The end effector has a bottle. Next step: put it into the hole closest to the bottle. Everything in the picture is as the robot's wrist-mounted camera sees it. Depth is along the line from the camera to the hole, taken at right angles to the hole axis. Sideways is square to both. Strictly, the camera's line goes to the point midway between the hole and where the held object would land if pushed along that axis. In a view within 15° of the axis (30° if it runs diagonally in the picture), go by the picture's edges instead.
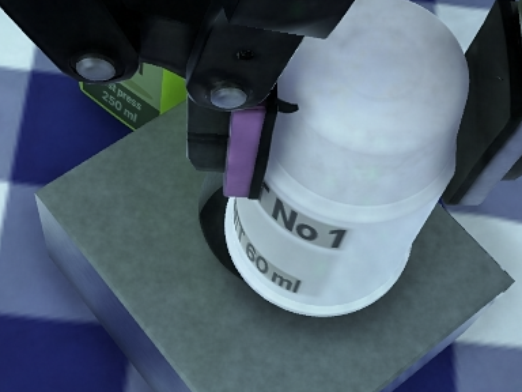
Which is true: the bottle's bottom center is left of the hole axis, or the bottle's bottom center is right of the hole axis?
right
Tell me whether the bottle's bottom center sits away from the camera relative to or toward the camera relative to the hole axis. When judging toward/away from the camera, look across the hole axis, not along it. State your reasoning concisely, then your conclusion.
Bottom at (317, 227), hole at (289, 210)
Gap along the axis ≈ 6.0 mm
Pushed straight in, it lands at (312, 238)
Its miss has a component of 18.4 px toward the camera
Scale that way ≈ 3.58 px/mm
Offset = 18.4 / 3.58 = 5.1 mm
Final answer: toward
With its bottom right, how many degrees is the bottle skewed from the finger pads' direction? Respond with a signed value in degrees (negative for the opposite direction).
0
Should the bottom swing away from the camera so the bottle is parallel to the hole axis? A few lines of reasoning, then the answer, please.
If it were straight, the bottle would be seen about 29° from end-on
It's seen about 24° from end-on
Its top leans 29 - 24 = 5° toward the camera, so its bottom points away from the camera
Final answer: no
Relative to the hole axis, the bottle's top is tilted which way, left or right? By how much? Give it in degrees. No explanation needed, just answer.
left, 1°
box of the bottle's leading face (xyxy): [225, 145, 410, 316]
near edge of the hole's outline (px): (259, 288)
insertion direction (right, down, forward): [-0.06, 0.41, 0.91]
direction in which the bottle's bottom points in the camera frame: [-0.02, 0.35, 0.94]
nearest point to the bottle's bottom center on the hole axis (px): (293, 198)
